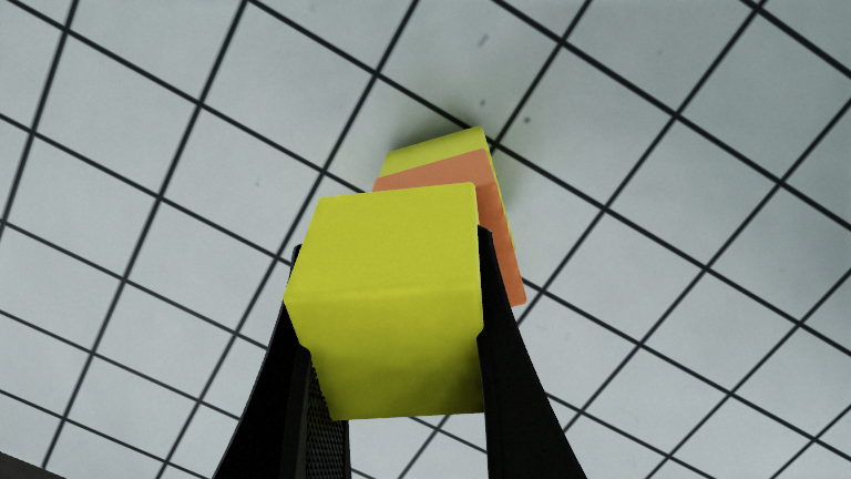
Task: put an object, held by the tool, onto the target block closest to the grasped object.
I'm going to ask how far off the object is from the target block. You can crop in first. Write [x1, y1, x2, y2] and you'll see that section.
[210, 0, 650, 440]
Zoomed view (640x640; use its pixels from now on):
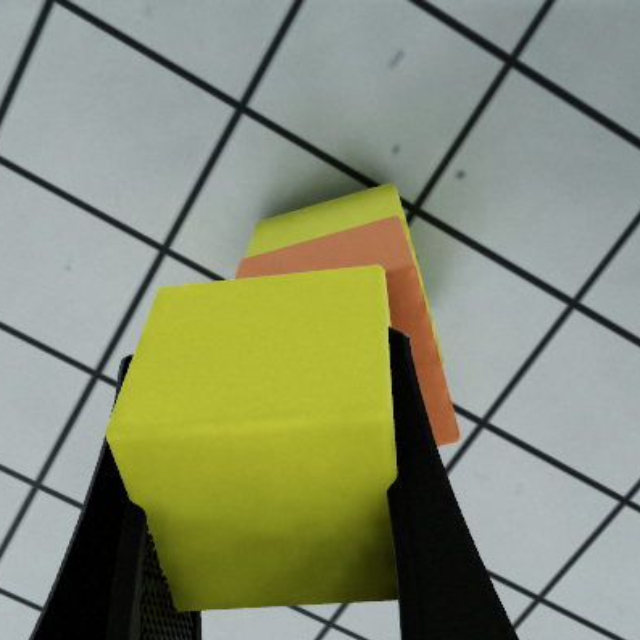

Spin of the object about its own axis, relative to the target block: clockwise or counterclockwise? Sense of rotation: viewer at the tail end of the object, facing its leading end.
Clockwise

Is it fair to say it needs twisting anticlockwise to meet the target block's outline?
Yes

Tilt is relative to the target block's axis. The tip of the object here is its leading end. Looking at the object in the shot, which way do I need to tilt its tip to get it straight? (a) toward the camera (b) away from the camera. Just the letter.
b

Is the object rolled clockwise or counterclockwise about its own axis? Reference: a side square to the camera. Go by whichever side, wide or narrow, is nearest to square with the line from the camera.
Counterclockwise

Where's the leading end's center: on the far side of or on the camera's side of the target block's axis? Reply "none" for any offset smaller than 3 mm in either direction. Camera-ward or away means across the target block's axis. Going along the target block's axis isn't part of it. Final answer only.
Camera's side

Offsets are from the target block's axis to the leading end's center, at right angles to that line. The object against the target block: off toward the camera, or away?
toward the camera

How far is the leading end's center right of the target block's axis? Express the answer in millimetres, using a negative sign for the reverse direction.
-10
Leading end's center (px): (287, 366)
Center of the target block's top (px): (344, 383)
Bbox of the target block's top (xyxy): [218, 263, 463, 489]
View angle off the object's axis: 37.4 degrees
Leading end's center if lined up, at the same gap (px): (345, 400)
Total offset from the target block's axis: 11 mm
